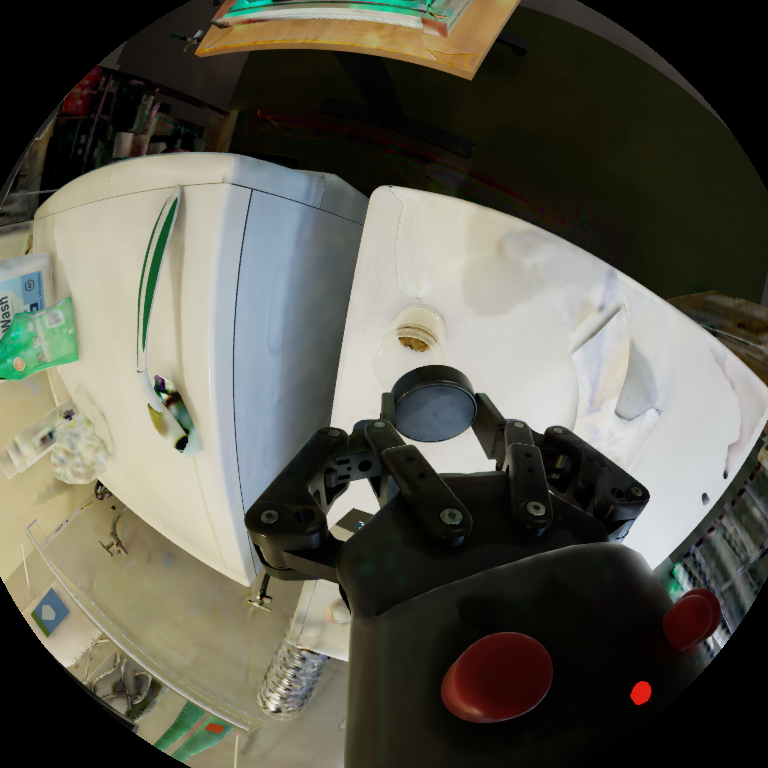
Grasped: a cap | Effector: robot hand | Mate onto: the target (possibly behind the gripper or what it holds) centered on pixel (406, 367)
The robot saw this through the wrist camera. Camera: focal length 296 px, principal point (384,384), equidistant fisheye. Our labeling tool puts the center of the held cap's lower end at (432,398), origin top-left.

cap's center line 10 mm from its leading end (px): (434,410)
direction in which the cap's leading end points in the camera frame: [0.01, -0.65, 0.76]
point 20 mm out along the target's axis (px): (402,379)
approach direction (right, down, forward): [0.21, -0.39, 0.90]
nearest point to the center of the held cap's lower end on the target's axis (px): (403,375)
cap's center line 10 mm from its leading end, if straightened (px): (430,406)
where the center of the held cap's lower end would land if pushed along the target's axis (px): (433,389)

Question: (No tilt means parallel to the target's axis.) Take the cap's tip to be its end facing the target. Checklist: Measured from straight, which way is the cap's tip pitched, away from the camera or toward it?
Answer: The tip is pitched 14.7° toward the camera.

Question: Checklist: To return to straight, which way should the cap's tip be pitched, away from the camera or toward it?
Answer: The tip should be pitched 14.7° away from the camera.

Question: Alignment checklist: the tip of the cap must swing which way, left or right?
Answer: right

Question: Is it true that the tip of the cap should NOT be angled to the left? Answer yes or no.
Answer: yes

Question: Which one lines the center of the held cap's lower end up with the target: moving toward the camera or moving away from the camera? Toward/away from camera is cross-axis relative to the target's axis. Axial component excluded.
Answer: toward

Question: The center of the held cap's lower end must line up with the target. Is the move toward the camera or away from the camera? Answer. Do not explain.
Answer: toward
